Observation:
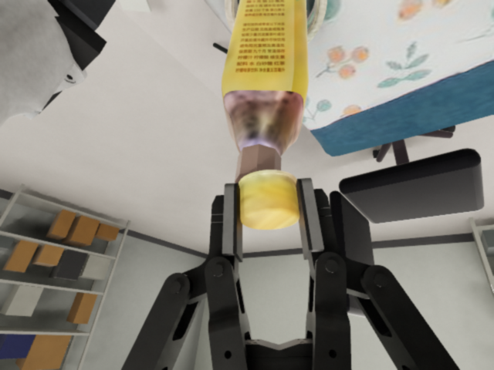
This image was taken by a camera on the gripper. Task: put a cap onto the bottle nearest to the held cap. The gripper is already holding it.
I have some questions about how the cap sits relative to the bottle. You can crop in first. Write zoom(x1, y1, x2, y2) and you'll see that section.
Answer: zoom(210, 120, 340, 250)
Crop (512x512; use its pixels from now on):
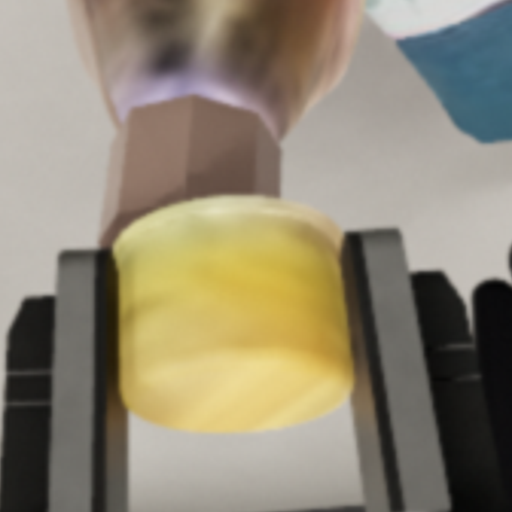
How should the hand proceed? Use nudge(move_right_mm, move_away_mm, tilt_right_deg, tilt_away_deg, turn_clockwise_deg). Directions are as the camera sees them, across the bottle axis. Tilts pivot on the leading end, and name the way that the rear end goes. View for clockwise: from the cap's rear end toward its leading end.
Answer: nudge(-6.0, 6.7, -7, -2, 0)
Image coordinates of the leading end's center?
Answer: (227, 251)
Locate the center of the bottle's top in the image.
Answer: (186, 249)
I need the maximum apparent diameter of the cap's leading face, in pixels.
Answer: 232 px
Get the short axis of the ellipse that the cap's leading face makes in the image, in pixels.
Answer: 104 px
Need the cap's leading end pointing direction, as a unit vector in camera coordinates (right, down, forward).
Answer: [-0.03, -0.89, 0.45]
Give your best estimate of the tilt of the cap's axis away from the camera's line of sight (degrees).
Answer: 64 deg
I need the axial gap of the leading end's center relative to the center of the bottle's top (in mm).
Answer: 3.5 mm
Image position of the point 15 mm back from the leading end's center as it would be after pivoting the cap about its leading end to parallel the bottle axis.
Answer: (220, 350)
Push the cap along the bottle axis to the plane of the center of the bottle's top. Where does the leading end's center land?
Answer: (228, 230)
